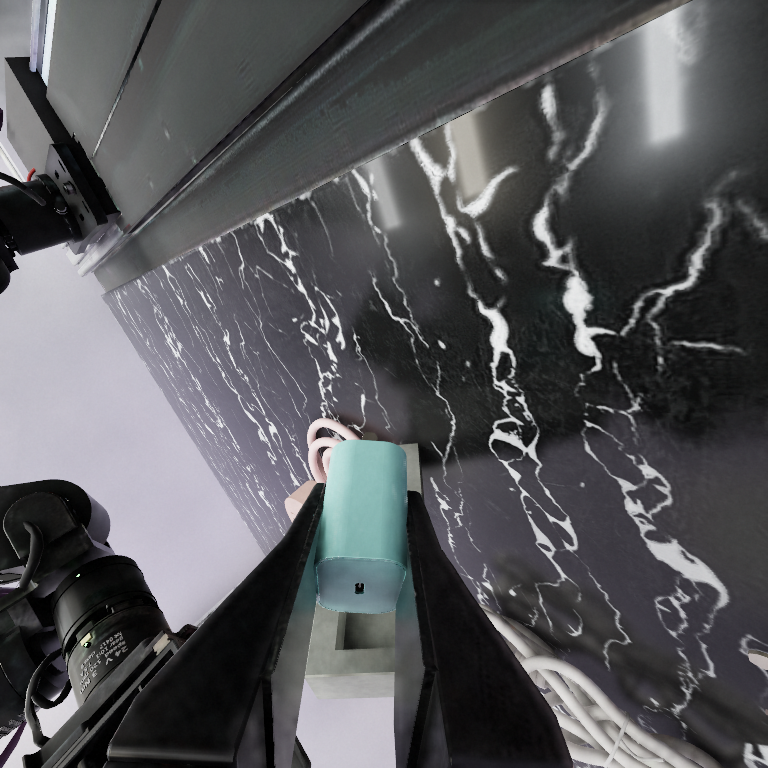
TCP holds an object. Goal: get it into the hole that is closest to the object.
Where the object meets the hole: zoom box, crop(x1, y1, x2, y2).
crop(230, 450, 500, 720)
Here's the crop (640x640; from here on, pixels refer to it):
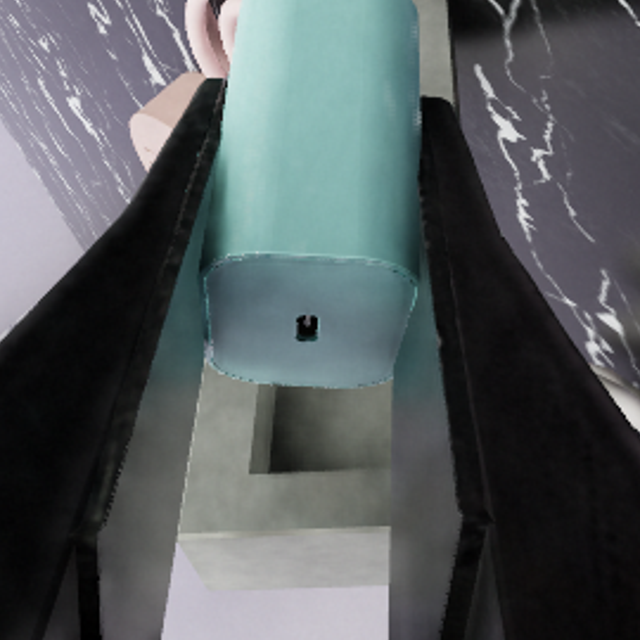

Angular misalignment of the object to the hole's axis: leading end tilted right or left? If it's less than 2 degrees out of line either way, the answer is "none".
left

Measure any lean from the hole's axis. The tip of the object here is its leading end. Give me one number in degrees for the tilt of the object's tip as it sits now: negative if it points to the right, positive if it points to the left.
+9°

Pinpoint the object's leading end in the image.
(312, 245)

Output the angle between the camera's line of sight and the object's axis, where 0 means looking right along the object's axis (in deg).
25 degrees

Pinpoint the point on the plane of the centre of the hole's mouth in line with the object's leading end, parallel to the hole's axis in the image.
(340, 338)

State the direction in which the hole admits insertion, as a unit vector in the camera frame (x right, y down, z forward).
[0.14, 0.82, 0.56]

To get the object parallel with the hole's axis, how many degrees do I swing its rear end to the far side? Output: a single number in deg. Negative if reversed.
+11

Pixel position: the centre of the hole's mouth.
(339, 338)

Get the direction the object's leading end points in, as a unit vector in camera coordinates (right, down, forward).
[-0.08, 0.74, 0.67]

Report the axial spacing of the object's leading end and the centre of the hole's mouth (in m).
0.0289 m
